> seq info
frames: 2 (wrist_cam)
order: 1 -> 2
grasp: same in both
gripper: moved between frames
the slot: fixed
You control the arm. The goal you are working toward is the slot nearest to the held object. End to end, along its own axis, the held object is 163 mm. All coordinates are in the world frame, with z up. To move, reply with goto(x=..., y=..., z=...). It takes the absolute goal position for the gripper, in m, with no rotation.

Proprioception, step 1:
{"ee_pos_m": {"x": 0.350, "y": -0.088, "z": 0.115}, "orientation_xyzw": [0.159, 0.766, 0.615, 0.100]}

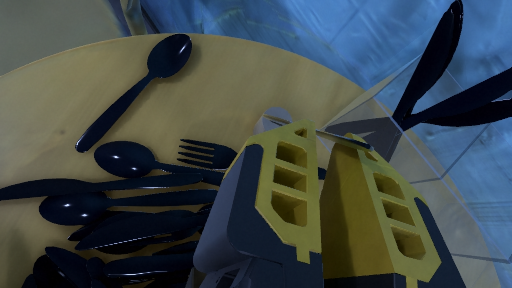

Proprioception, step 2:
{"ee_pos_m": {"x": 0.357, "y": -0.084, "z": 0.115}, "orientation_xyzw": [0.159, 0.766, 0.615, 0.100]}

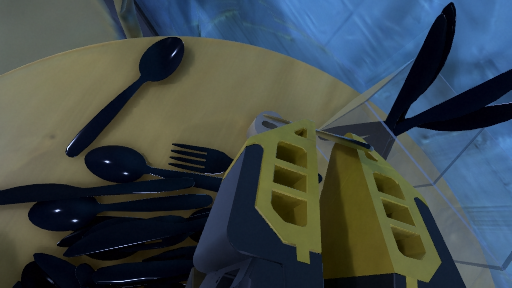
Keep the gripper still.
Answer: goto(x=0.357, y=-0.084, z=0.115)
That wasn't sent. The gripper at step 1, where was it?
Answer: {"x": 0.350, "y": -0.088, "z": 0.115}
